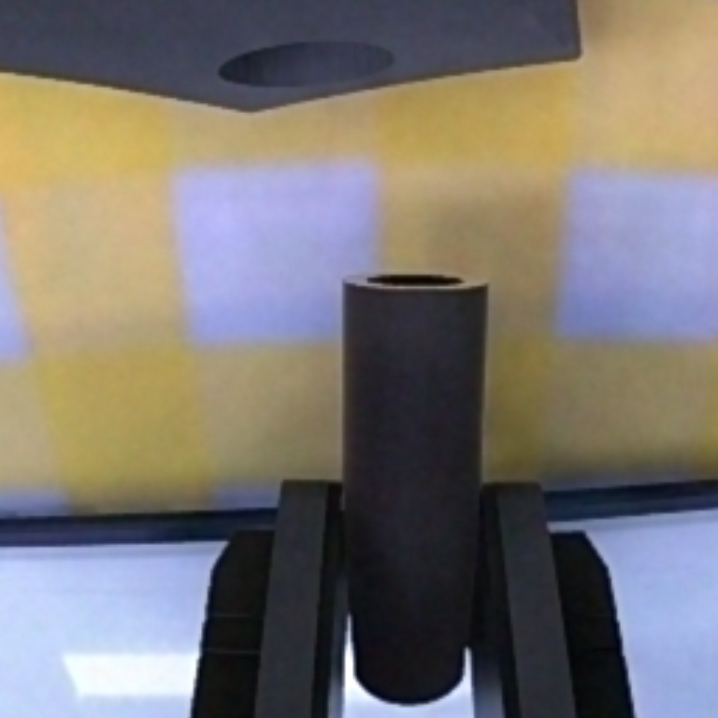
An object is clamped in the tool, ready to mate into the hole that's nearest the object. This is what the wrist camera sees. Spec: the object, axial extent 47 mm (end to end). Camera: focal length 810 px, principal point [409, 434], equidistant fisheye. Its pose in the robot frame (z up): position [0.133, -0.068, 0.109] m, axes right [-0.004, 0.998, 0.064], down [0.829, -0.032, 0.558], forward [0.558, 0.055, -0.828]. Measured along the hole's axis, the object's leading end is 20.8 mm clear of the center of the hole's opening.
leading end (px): [414, 276]
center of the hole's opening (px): [305, 65]
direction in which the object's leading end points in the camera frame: [0.01, -0.96, -0.27]
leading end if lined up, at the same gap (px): [321, 284]
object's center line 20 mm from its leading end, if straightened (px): [427, 464]
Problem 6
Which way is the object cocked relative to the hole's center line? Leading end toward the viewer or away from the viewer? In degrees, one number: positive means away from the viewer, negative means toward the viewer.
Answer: -4
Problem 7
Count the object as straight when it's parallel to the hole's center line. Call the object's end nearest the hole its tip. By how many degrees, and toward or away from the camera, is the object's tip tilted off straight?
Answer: 4 degrees, toward the camera.
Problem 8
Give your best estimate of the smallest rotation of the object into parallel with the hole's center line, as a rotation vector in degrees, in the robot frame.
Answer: [-2, -4, 4]
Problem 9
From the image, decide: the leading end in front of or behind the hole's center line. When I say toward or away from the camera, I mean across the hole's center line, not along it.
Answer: behind
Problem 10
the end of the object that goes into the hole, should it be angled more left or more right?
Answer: left
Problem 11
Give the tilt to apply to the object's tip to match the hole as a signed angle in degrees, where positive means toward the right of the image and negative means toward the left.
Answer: -4°
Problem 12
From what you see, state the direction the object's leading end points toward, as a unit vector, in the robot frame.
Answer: [-0.95, 0.03, -0.32]
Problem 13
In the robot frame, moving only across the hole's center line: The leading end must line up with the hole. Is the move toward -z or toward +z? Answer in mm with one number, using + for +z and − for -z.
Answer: 8.3
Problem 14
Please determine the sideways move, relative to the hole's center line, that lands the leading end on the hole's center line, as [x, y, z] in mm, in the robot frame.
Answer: [-2.9, -9.2, 8.3]
